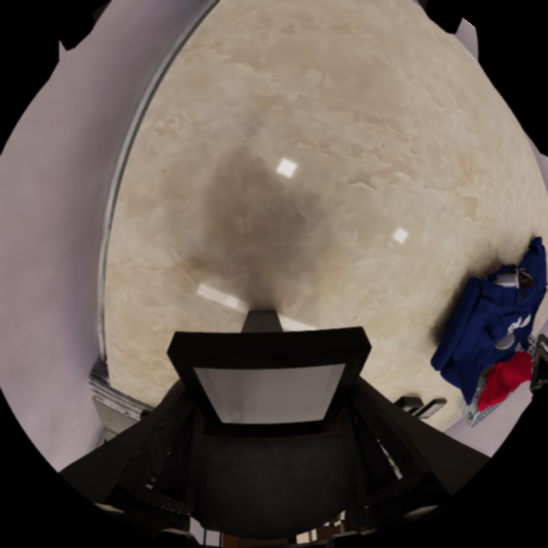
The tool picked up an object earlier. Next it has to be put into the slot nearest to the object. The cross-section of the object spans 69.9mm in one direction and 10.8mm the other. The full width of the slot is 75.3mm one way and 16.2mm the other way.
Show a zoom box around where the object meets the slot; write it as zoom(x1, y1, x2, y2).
zoom(120, 240, 420, 540)
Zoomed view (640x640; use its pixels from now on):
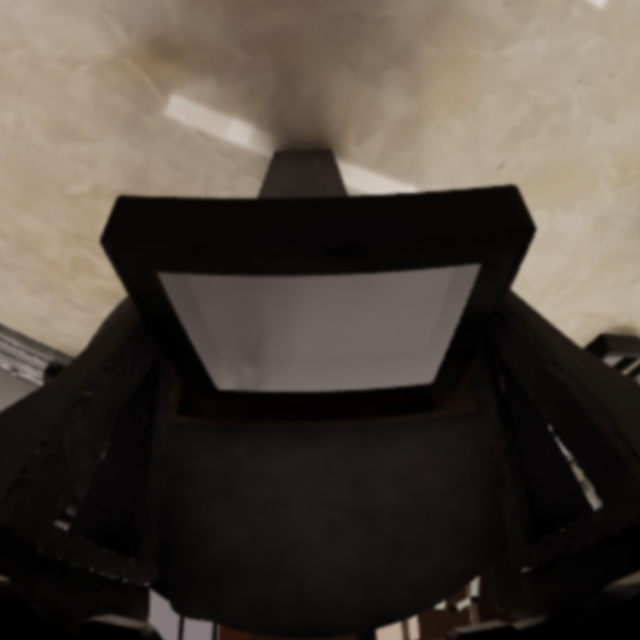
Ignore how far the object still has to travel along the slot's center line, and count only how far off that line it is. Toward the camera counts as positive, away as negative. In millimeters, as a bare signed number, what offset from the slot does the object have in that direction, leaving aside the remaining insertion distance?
-1
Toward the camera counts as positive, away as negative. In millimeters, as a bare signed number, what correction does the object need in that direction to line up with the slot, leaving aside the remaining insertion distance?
1
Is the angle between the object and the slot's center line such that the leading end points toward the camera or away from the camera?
Away
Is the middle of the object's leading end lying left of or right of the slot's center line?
Right
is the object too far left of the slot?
no
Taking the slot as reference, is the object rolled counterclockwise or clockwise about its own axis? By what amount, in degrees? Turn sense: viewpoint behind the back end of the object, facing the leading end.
0°
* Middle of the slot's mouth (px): (301, 395)
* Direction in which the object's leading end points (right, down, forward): [0.01, 0.86, 0.51]
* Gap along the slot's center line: 3 mm
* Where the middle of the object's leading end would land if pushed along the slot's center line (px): (325, 389)
